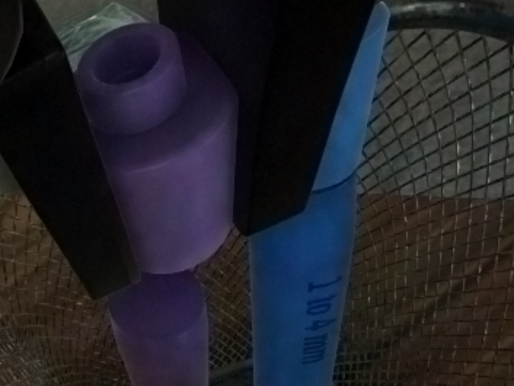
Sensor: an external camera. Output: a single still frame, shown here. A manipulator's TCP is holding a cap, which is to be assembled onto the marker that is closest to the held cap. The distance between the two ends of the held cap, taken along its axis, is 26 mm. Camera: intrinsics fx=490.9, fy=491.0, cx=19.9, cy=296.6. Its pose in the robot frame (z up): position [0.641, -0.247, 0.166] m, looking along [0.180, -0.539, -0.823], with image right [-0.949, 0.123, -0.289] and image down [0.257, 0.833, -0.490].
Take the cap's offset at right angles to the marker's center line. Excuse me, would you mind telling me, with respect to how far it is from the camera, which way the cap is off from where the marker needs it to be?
Too near the camera

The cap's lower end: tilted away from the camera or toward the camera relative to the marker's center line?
away

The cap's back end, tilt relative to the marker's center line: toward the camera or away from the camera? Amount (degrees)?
toward, 3 degrees

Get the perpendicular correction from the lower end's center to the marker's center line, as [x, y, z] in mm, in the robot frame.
[2.5, -1.1, 0.0]

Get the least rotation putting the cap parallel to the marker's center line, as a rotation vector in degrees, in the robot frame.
[2, -5, 0]

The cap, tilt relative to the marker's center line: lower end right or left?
right

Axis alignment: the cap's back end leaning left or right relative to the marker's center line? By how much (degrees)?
left, 5 degrees
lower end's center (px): [165, 223]
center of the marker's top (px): [154, 297]
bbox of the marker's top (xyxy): [107, 258, 205, 340]
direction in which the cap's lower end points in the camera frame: [0.37, 0.43, 0.82]
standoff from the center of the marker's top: 20 mm
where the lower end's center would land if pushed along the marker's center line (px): [171, 299]
